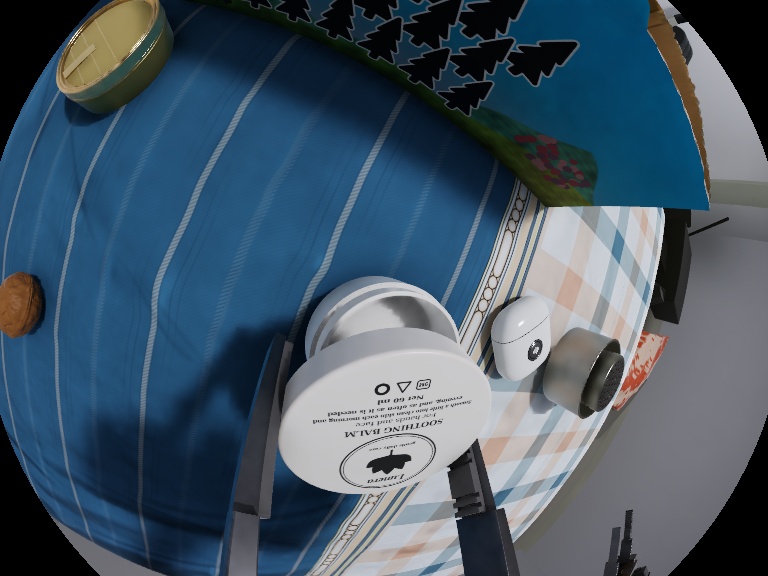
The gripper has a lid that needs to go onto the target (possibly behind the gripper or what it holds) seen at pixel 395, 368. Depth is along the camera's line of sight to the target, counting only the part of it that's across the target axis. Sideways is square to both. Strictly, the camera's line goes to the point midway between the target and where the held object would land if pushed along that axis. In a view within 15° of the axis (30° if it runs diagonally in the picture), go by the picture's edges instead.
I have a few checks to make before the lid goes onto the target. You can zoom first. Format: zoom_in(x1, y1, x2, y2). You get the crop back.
zoom_in(150, 160, 550, 560)
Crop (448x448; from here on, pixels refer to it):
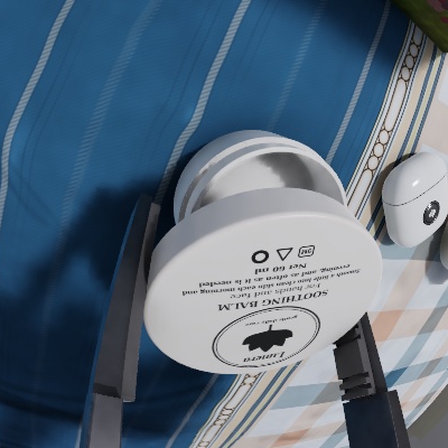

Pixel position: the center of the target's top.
(275, 233)

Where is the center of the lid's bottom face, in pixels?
(261, 286)

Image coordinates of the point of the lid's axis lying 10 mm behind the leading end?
(270, 311)

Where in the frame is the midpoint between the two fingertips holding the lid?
(253, 245)

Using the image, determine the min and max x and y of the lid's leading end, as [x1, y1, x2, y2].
[144, 187, 364, 348]

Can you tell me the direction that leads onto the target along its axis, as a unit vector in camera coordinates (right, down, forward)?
[-0.34, -0.16, 0.93]

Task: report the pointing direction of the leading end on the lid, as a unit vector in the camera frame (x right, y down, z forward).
[-0.25, -0.35, 0.90]

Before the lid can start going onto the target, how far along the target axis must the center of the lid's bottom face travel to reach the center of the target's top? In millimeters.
22.1 mm

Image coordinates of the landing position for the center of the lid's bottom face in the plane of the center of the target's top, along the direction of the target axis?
(240, 252)

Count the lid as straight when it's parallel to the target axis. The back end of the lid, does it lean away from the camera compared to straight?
Yes

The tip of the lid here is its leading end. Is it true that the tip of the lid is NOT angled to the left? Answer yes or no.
yes

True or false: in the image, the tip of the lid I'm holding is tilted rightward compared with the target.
True
